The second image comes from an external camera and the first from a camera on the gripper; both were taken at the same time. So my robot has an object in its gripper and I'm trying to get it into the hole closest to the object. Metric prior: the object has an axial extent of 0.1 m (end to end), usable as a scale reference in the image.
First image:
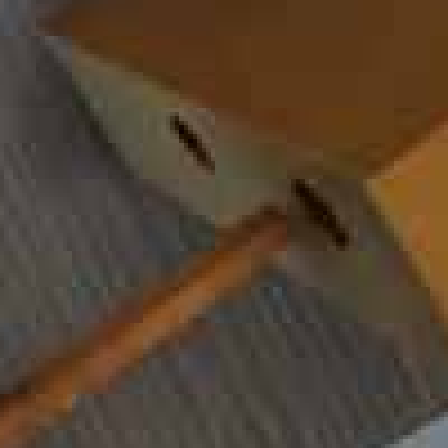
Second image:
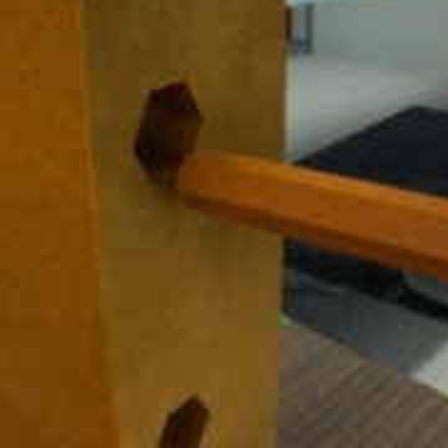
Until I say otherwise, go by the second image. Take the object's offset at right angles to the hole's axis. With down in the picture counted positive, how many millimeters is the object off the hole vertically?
4 mm

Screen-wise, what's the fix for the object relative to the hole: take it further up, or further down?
Take it further up on the screen.

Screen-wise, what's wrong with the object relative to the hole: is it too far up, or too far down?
It's too far down on the screen.

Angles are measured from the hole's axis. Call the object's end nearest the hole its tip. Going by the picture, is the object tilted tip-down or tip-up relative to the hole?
tip-down

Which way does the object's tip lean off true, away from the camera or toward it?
Away

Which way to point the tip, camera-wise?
Toward the camera.

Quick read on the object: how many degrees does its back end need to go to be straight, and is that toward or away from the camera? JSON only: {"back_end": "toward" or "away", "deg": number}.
{"back_end": "away", "deg": 3}

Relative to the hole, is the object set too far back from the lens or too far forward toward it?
Too far back from the lens, 2 mm.

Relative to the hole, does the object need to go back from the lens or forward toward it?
Forward toward the lens, 2 mm.

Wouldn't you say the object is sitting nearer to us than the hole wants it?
No
